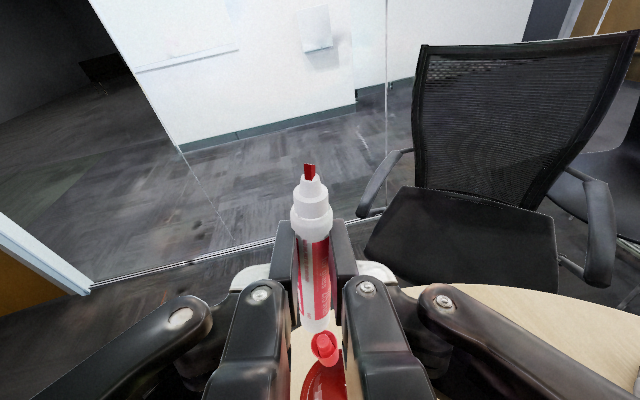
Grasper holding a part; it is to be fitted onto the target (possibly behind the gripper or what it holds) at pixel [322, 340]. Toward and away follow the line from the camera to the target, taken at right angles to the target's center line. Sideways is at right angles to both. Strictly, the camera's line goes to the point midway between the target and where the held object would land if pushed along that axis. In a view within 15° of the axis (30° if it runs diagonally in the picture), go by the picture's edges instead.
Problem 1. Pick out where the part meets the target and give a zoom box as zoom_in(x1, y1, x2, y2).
zoom_in(280, 270, 380, 370)
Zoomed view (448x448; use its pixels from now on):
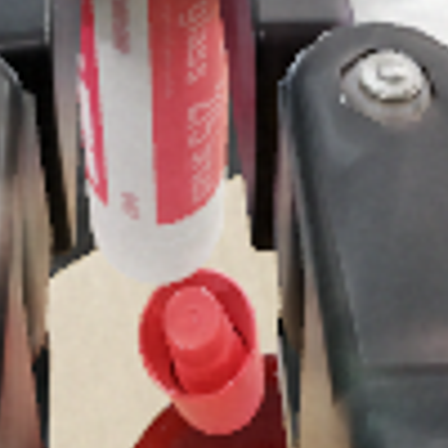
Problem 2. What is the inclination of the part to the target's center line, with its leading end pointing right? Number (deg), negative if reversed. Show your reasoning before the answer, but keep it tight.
Leading end at [157, 218]
30 mm back along its center line: [153, 103]
If it were straight, that would be at [111, 105]
The difference has a component of 39.6 px right
At about 8.36 px/mm, that's 39.6 / 8.36 = 4.7 mm
Its upper end leans asin(4.7 / 30) = 9° that way, so its leading end points left
So: -9
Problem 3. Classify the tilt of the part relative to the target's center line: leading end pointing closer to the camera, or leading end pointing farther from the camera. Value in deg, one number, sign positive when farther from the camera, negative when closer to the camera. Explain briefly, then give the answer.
Leading end at [157, 218]
30 mm back along its center line: [153, 103]
If it were straight, that would be at [111, 105]
The difference has a component of 15.7 px closer to the camera
At about 7.28 px/mm, that's 15.7 / 7.28 = 2.2 mm
Its upper end leans asin(2.2 / 30) = 4° that way, so its leading end points farther from the camera
So: 4
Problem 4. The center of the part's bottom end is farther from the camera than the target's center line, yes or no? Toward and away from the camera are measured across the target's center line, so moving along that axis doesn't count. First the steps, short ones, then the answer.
Leading end at [157, 218], target at [190, 316]
Gap along the axis ≈ 25.5 mm
Pushed straight on, it lands at [189, 295]
Its miss has a component of 19.1 px farther from the camera
Scale that way ≈ 6.76 px/mm
Offset = 19.1 / 6.76 = 2.8 mm
So: Yes
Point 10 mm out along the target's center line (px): [179, 288]
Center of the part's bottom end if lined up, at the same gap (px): [158, 240]
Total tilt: 10°
